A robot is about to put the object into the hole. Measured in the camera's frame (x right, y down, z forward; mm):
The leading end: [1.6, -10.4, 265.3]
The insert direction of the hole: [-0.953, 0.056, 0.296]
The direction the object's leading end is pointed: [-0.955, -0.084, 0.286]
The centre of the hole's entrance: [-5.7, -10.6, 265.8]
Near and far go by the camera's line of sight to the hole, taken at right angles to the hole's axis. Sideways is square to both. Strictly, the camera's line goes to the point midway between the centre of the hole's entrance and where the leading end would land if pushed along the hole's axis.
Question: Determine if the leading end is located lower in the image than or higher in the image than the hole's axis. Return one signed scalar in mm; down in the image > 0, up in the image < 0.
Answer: 1

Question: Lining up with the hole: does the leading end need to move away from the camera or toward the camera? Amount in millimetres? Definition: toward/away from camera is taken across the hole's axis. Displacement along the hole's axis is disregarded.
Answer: toward, 2 mm

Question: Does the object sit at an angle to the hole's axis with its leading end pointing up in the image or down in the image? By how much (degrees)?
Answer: up, 8.0°
